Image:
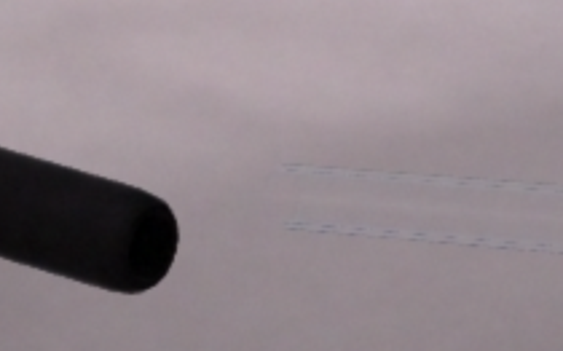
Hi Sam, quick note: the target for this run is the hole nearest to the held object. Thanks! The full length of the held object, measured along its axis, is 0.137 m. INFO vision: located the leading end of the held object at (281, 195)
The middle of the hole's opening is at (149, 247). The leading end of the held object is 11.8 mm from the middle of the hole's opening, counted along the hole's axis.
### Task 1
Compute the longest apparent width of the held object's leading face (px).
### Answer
65 px
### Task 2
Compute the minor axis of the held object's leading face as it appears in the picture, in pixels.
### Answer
38 px
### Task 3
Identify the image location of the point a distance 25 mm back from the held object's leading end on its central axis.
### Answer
(524, 215)
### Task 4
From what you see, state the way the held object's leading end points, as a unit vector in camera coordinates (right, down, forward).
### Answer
[-0.80, -0.05, 0.59]
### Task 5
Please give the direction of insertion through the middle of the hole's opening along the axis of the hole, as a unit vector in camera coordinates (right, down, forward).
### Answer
[-0.79, -0.25, 0.55]
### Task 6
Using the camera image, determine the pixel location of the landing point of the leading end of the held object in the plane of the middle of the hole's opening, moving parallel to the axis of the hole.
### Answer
(174, 160)
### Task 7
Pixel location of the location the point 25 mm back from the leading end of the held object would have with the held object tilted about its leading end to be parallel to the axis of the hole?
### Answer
(521, 274)
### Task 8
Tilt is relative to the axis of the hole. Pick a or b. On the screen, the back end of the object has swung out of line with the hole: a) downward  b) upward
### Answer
b
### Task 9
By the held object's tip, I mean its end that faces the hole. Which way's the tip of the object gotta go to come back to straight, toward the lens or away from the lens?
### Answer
Toward
